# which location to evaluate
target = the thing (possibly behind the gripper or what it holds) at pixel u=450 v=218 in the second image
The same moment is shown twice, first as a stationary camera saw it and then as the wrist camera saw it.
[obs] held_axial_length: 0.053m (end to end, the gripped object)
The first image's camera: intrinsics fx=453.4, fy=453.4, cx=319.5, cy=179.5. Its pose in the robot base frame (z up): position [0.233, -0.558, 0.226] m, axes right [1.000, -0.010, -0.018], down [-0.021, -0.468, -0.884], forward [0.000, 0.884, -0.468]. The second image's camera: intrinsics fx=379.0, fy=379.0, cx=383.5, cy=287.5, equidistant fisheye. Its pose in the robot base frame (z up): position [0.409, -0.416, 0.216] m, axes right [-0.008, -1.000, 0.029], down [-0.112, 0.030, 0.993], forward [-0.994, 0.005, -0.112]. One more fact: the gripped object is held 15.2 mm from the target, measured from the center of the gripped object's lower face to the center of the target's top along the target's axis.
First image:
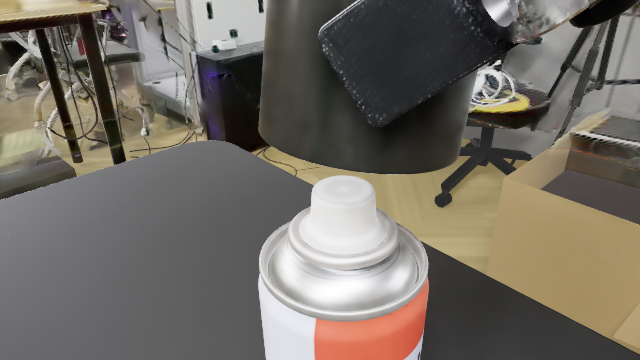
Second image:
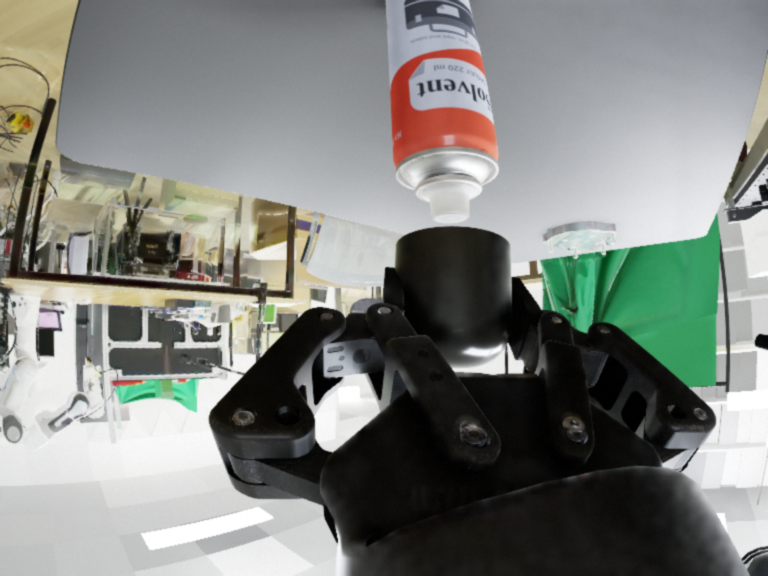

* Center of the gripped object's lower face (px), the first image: [357, 136]
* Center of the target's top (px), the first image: [343, 188]
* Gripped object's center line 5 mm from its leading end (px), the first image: [360, 118]
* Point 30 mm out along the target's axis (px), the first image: [343, 82]
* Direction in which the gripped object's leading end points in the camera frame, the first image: [-0.11, 0.92, 0.38]
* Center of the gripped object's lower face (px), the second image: [453, 248]
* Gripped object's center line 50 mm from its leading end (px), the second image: [450, 360]
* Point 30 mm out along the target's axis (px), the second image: [454, 282]
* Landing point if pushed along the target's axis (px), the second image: [450, 216]
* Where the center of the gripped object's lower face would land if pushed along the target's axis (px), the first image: [356, 187]

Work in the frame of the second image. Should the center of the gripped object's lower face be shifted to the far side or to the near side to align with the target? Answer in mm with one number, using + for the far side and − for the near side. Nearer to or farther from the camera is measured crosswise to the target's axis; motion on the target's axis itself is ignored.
3.8

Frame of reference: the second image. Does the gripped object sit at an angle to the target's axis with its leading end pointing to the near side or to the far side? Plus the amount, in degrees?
Far side, 8 degrees

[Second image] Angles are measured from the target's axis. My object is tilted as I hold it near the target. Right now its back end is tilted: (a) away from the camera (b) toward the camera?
b

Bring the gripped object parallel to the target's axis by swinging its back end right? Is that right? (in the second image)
Yes

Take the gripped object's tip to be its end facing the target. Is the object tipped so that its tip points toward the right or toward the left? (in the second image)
Its tip points toward the right.

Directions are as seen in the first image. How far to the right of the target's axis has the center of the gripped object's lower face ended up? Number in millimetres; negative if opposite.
3.8

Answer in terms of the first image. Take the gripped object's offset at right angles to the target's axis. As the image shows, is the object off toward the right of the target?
Yes

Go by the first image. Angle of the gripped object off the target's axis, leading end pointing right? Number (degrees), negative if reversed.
-7

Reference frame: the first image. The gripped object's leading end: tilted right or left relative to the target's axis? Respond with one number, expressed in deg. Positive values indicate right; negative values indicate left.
-7
